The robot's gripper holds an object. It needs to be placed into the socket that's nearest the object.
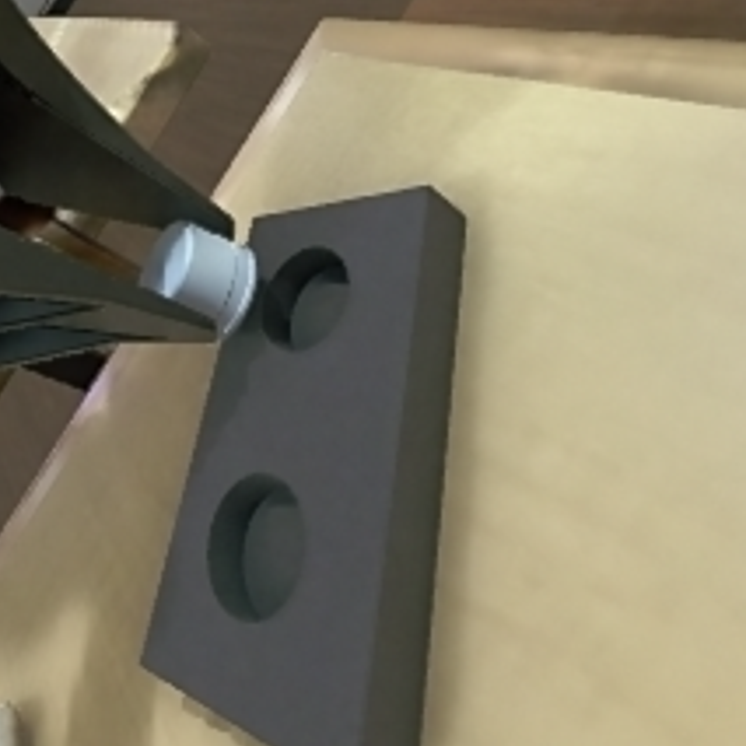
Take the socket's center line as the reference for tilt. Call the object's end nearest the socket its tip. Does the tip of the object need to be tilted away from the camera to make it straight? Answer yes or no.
yes

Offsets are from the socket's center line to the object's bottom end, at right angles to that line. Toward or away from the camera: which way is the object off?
Away from the camera

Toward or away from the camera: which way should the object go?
Toward the camera

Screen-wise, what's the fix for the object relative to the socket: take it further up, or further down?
Take it further up on the screen.

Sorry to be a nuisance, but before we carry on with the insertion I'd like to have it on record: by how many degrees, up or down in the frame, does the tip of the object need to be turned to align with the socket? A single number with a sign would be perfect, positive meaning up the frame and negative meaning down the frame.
-5°
